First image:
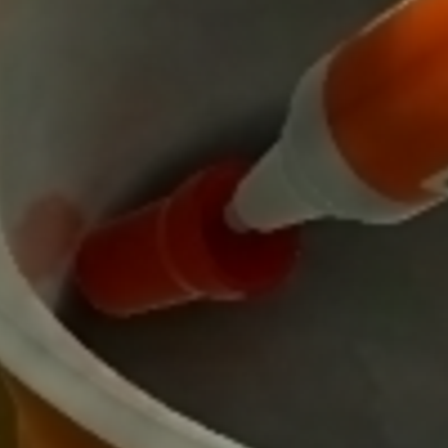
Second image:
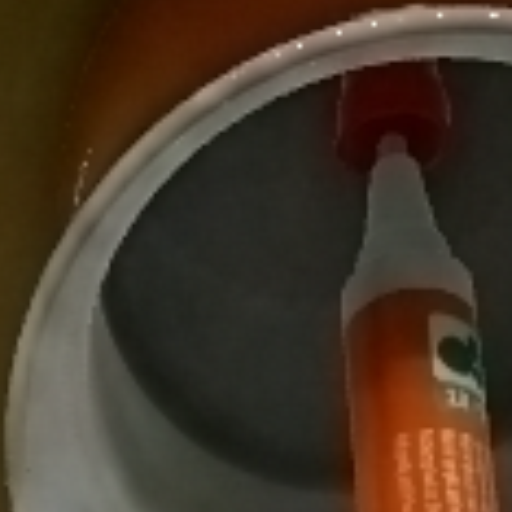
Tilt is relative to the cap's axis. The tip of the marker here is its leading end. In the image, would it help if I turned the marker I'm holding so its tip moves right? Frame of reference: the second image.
Yes

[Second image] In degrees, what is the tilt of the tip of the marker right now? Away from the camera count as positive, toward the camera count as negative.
+10°

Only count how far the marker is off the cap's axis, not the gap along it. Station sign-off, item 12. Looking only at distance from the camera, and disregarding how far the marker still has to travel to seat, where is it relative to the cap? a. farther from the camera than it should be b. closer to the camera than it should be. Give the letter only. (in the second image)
b
